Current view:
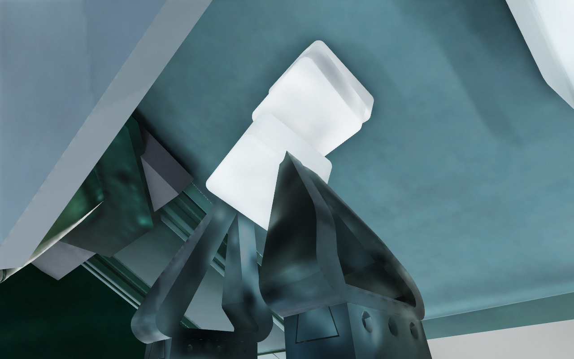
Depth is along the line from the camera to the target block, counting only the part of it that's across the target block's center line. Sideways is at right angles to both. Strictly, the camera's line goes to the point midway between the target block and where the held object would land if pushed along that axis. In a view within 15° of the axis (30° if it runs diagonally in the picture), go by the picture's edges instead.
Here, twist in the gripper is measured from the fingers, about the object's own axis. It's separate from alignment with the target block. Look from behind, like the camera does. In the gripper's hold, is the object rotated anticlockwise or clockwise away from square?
It's rotated anticlockwise by 11 degrees.

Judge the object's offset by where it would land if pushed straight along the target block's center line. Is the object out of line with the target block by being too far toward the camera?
No

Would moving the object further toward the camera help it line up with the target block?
Yes

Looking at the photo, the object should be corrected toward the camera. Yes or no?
Yes

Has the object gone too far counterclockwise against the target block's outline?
Yes

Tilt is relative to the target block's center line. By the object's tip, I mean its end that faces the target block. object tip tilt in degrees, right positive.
-2
